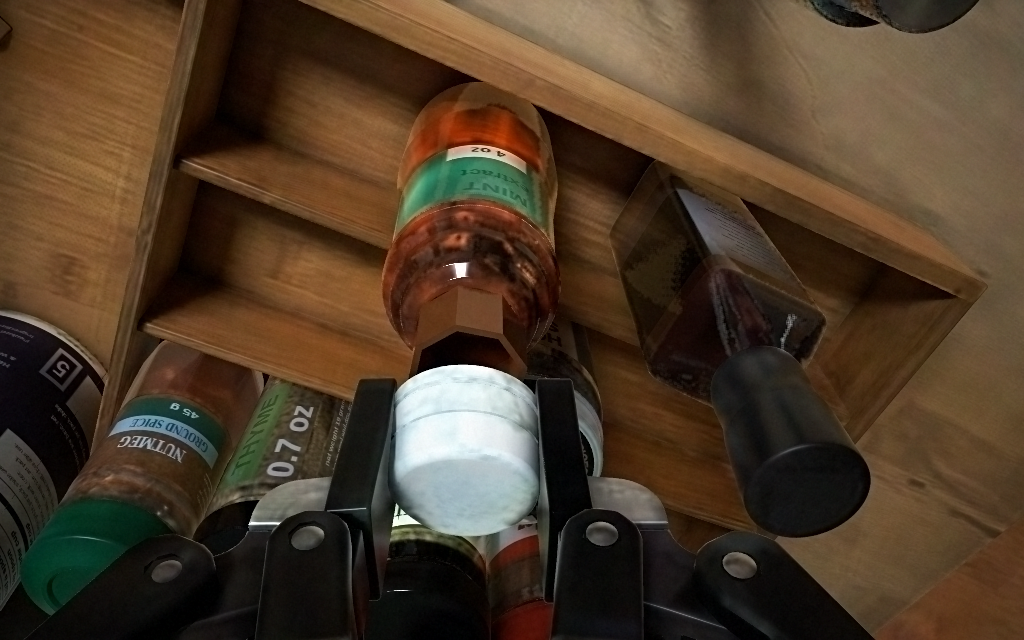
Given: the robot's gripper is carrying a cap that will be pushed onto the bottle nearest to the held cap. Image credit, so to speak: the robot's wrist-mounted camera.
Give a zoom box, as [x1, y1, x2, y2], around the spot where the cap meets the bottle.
[320, 280, 580, 540]
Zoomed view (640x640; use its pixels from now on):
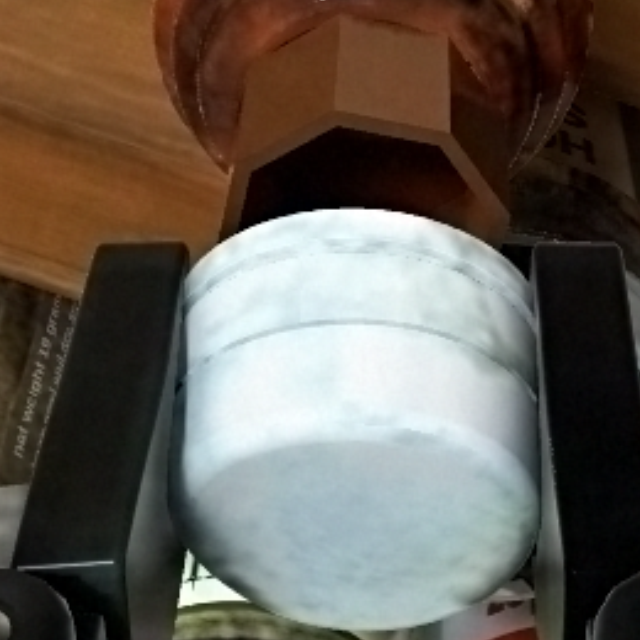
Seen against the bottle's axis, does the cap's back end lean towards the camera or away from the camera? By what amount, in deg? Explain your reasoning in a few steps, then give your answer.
If it were straight, the cap would be seen about 37° from end-on
It's seen about 50° from end-on
Its back end leans 50 - 37 = 13° away from the camera, so its leading end points towards the camera
So: Away, 13°
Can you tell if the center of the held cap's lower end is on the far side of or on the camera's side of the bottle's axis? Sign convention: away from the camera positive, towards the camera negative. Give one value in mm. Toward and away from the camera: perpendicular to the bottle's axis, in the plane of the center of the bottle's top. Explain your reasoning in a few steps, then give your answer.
Leading end at (360, 328), bottle at (361, 236)
Gap along the axis ≈ 6.9 mm
Pushed straight on, it lands at (362, 277)
Its miss has a component of 40.1 px away from the camera
Scale that way ≈ 9.94 px/mm
Offset = 40.1 / 9.94 = 4.0 mm
So: 4.0
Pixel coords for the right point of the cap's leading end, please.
(545, 334)
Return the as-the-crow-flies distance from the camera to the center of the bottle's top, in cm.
15.8 cm
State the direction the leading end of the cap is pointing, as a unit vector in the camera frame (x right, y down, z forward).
[-0.02, -0.69, 0.73]
